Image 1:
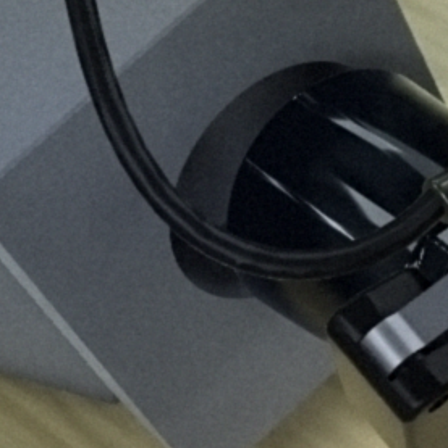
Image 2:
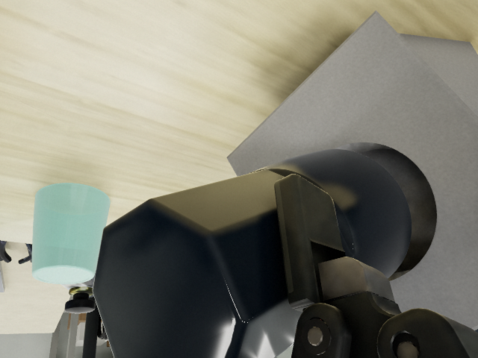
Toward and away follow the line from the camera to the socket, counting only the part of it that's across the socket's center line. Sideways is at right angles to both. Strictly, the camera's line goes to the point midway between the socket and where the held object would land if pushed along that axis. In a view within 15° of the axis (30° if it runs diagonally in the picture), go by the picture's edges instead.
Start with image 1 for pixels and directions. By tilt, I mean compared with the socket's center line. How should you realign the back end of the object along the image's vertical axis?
Tilt it down
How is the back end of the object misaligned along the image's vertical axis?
Tilted up
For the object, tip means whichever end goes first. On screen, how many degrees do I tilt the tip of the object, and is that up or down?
3°, up
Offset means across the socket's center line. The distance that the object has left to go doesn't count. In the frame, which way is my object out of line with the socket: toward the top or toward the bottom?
top
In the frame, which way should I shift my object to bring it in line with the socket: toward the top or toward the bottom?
bottom
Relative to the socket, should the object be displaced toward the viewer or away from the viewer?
Toward the viewer
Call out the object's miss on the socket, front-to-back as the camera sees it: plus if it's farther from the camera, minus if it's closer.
+2.8 mm
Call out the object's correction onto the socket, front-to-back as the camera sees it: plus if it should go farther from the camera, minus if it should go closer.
-2.8 mm
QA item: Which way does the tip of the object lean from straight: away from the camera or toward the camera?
The tip leans 7° away from the camera.
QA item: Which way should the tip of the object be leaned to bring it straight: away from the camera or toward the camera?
The tip should be leaned 7° toward the camera.
